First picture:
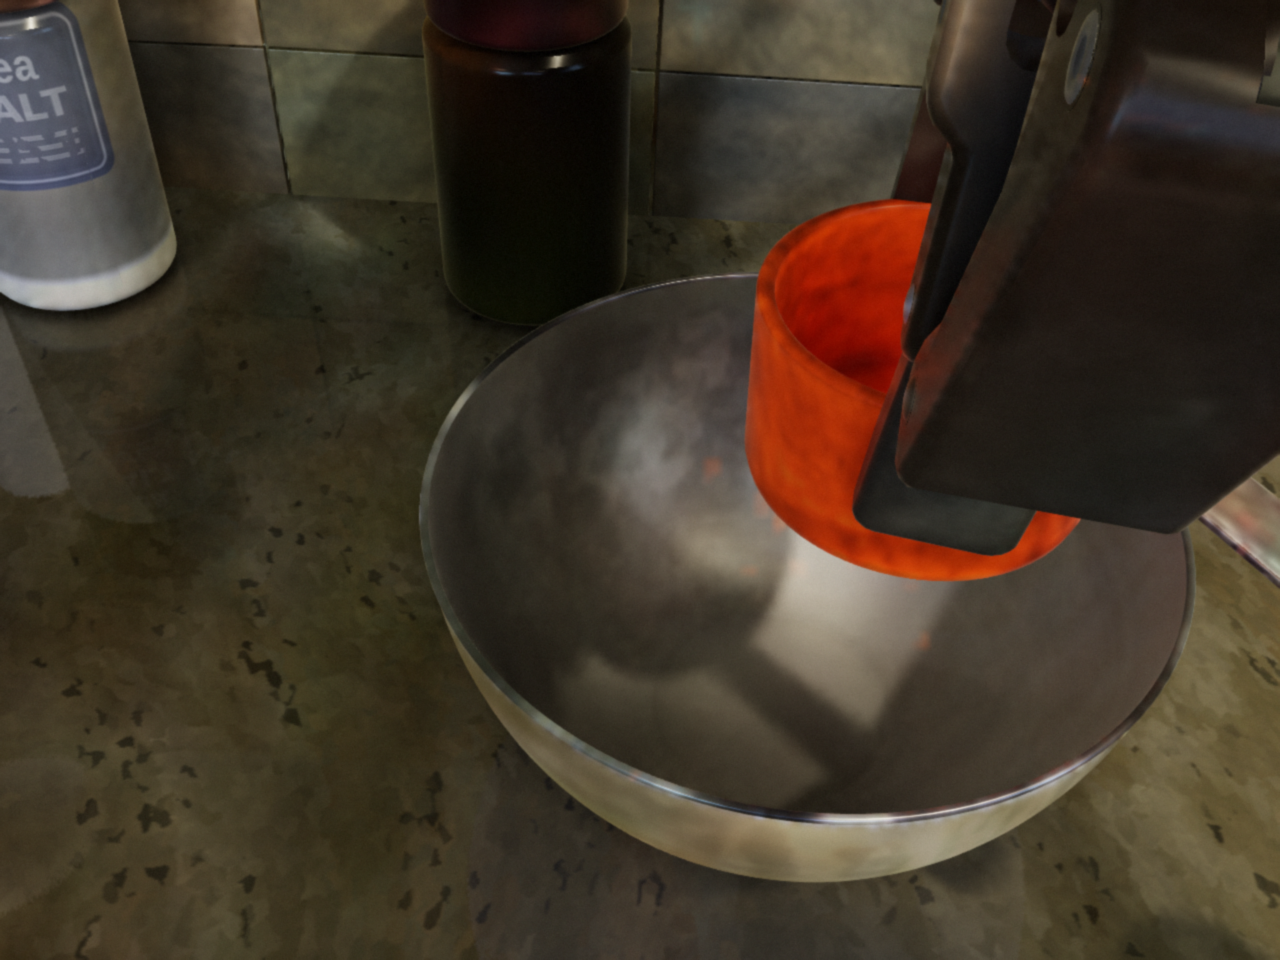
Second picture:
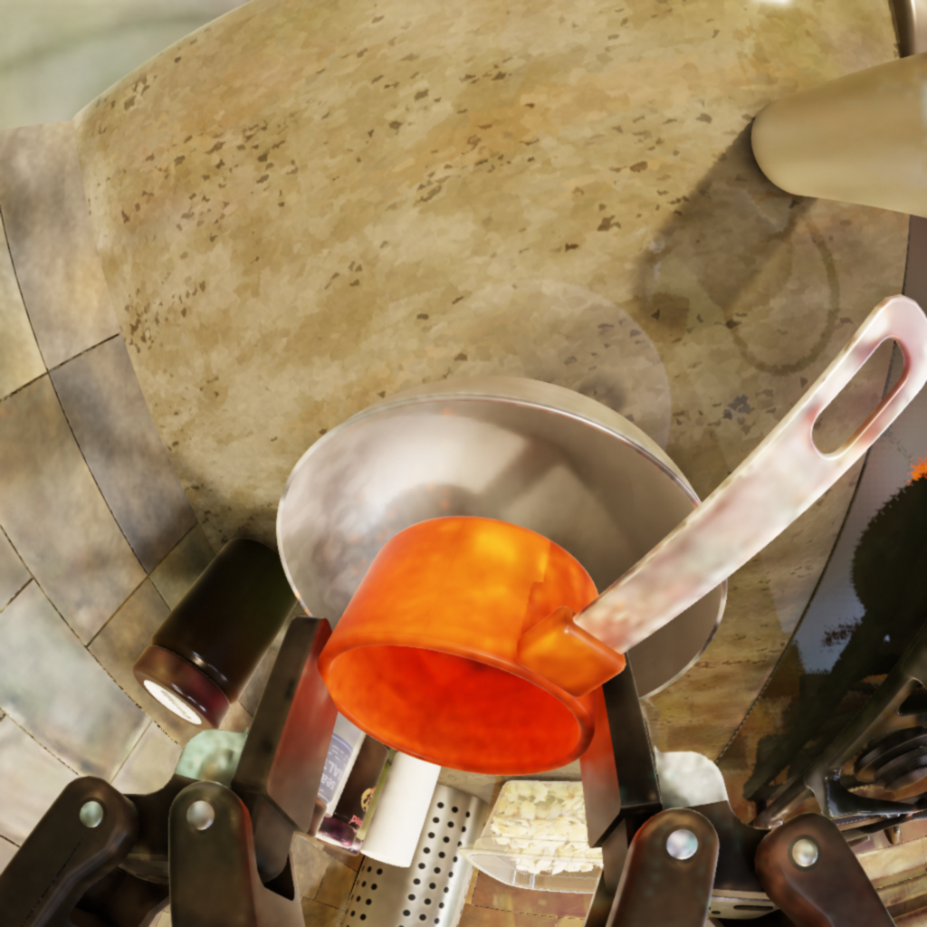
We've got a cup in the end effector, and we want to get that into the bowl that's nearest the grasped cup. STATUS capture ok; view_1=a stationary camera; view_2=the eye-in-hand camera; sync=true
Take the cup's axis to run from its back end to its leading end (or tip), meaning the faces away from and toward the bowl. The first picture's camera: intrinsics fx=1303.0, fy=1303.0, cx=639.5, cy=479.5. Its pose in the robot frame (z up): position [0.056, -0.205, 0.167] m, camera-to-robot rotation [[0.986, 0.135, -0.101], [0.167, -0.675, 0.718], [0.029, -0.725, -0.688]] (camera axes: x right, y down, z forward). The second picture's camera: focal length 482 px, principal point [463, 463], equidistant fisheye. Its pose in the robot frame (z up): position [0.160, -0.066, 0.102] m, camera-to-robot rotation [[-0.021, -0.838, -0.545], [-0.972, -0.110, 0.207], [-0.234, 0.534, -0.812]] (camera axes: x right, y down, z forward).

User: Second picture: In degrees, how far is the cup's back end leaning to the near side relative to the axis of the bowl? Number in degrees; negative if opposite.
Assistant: -1
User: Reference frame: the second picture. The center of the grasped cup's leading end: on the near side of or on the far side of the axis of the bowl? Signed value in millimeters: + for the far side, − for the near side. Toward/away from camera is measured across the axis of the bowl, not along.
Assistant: -16.0
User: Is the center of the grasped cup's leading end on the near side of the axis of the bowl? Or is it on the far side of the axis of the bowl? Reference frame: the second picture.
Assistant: near side
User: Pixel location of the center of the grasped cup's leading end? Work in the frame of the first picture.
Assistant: [911, 468]
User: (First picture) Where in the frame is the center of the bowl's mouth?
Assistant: [802, 488]
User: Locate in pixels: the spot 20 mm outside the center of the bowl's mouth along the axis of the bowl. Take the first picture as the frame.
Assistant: [817, 392]
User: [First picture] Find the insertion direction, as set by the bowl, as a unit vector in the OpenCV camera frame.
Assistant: [-0.03, 0.72, 0.69]
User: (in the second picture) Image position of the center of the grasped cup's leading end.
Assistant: [485, 598]
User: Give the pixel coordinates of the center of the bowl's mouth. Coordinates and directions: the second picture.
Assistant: [486, 612]
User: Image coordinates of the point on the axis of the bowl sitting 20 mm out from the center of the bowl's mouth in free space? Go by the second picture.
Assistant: [469, 676]
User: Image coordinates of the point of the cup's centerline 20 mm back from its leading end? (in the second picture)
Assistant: [464, 671]
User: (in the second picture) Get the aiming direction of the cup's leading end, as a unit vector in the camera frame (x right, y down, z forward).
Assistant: [0.24, -0.54, 0.80]
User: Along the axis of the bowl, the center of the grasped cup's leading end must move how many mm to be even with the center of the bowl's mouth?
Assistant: 8.6 mm
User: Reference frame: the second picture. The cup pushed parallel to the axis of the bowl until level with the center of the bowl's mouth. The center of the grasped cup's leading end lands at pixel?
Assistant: [493, 571]
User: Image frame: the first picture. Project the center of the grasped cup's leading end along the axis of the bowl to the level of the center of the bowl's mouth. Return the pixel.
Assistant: [902, 507]
